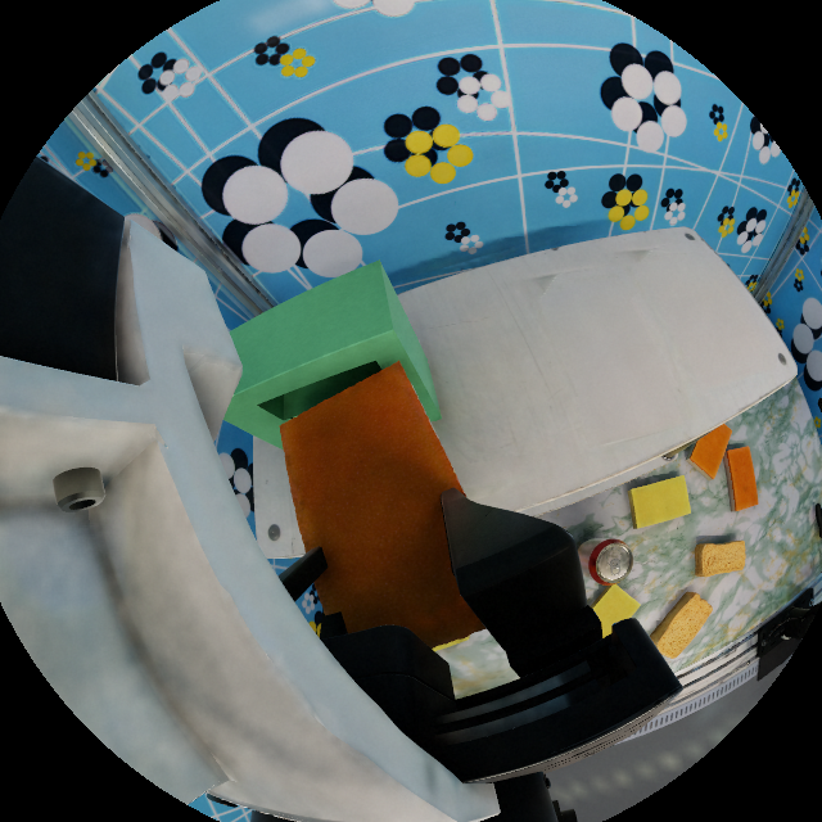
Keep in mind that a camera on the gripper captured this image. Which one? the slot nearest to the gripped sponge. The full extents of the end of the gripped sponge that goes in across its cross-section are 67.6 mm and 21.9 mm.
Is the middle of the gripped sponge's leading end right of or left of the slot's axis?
Right
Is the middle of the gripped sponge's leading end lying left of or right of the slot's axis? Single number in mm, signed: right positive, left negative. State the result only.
11.2
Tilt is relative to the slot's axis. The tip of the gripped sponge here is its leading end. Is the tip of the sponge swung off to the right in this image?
No.
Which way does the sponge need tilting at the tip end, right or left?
Right
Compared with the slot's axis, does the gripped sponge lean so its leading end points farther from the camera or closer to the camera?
Farther
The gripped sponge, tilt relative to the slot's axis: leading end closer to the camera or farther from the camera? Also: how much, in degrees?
6° farther
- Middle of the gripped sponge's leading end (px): (345, 403)
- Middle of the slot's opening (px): (322, 394)
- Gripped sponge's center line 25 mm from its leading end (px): (359, 447)
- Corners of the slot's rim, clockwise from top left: (256, 405), (375, 360), (392, 383), (282, 421)
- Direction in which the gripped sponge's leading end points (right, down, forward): [-0.36, -0.80, 0.49]
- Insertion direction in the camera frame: [-0.18, -0.88, 0.45]
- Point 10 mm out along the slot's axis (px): (323, 411)
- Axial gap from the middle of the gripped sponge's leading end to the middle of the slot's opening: 7.2 mm
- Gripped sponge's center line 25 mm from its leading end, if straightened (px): (350, 451)
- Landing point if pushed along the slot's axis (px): (344, 391)
